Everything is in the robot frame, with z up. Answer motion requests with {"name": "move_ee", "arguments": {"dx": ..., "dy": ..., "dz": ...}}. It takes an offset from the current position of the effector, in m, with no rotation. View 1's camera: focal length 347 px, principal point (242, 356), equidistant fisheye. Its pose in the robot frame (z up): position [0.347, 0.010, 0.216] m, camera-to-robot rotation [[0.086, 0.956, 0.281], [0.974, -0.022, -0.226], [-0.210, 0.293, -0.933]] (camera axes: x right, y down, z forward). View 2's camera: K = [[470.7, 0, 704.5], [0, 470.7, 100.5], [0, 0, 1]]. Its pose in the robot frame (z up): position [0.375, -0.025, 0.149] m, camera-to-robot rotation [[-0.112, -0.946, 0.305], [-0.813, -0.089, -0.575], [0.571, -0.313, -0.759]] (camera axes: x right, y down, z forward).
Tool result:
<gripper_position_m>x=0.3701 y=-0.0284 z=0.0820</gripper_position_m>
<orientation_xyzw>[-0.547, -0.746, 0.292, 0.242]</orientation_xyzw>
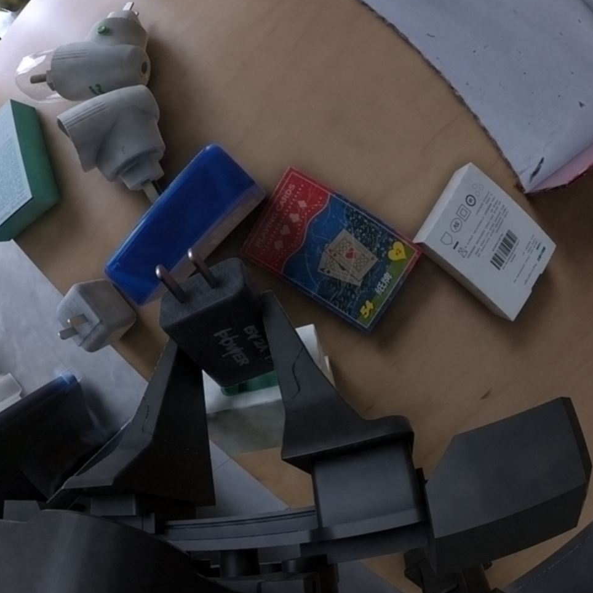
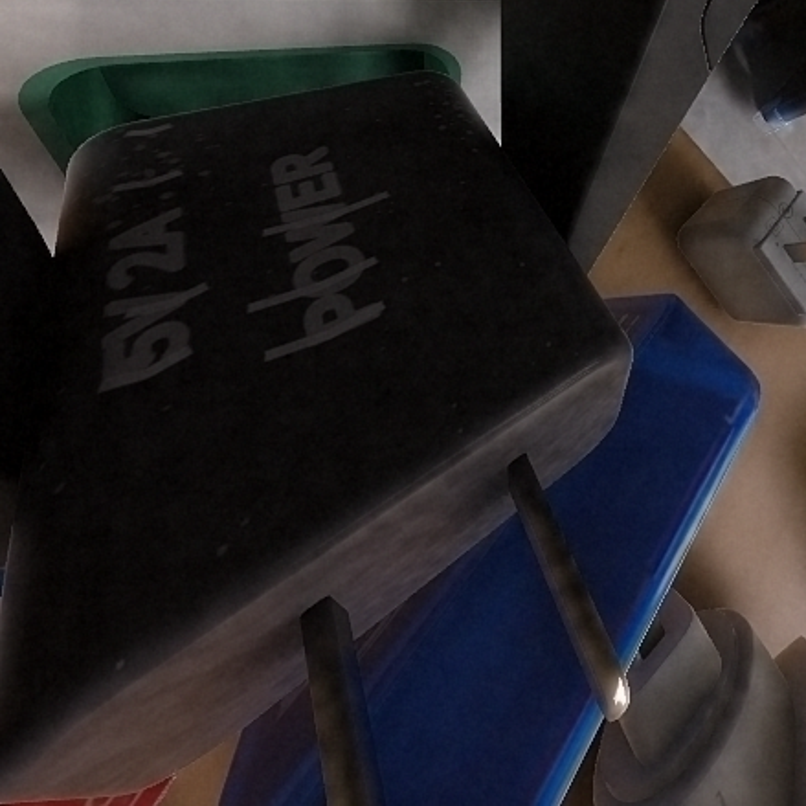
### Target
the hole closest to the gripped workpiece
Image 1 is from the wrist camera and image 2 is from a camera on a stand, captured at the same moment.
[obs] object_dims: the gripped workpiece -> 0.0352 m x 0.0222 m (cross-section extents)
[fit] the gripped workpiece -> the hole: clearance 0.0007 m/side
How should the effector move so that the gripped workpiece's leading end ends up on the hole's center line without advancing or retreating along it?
{"name": "move_ee", "arguments": {"dx": -0.0008, "dy": 0.0015, "dz": -0.0008}}
